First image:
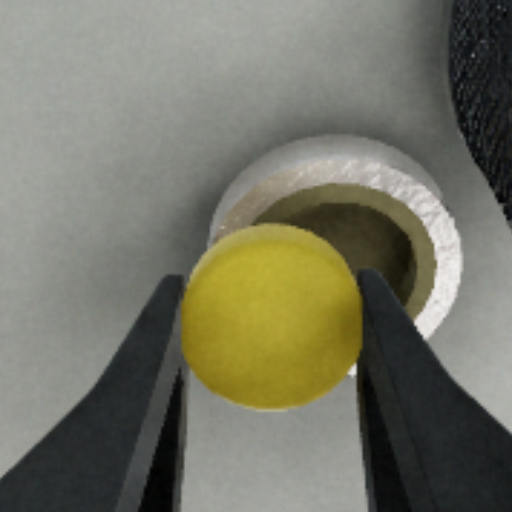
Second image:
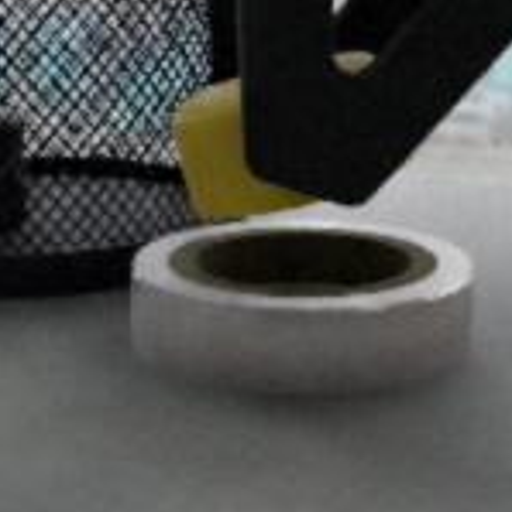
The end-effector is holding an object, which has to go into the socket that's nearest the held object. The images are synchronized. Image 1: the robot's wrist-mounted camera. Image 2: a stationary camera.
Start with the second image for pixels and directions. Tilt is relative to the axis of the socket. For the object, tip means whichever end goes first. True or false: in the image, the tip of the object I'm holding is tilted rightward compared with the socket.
True
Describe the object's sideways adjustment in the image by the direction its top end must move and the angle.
Right, 15°
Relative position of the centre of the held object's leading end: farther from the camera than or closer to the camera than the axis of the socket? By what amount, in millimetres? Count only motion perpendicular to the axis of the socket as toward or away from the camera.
Closer, 11.8 mm
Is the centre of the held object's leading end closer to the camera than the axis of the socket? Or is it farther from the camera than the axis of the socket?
Closer
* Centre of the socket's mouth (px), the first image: (335, 275)
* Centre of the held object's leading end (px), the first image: (271, 307)
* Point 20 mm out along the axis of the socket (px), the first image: (343, 335)
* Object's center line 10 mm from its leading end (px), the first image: (271, 325)
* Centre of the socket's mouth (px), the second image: (302, 258)
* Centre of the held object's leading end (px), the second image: (303, 177)
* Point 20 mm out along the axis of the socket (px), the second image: (303, 115)
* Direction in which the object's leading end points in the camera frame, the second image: [0.25, 0.94, 0.23]
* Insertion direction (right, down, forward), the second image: [0.00, 0.98, 0.21]
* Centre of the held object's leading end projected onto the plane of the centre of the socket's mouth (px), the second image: (302, 282)
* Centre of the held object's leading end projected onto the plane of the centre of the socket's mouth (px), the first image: (271, 267)
